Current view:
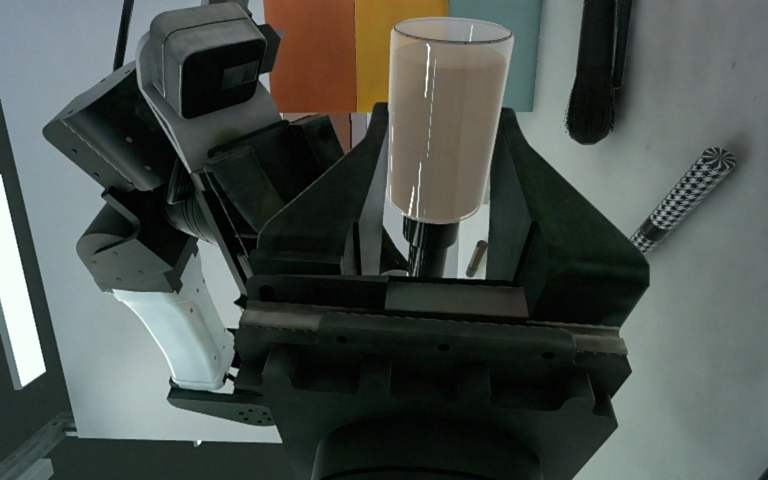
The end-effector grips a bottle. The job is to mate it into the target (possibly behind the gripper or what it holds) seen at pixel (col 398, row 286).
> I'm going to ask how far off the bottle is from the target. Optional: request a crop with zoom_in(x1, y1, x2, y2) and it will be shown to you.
zoom_in(340, 160, 550, 370)
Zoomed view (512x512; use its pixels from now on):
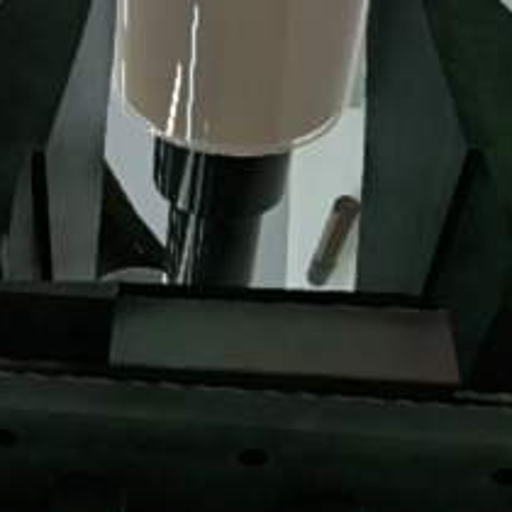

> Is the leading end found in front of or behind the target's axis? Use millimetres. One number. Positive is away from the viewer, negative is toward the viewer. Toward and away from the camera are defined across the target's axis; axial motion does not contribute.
-5.5

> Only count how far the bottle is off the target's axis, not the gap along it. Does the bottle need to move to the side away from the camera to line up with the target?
Yes

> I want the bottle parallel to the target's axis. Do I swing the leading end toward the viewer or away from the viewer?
away

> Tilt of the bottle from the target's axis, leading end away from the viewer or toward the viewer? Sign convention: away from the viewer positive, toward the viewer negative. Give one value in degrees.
-4.1

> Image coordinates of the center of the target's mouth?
(141, 308)

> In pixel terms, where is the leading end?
(208, 274)

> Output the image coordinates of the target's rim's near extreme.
(136, 350)

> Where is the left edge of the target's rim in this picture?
(86, 302)

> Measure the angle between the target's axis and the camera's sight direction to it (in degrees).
43.3 degrees

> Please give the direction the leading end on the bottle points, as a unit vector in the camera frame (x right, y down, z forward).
[-0.03, 0.80, 0.59]

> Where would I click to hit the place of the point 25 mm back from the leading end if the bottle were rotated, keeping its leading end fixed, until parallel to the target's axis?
(222, 166)

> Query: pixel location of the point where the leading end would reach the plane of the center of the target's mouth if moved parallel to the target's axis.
(201, 336)
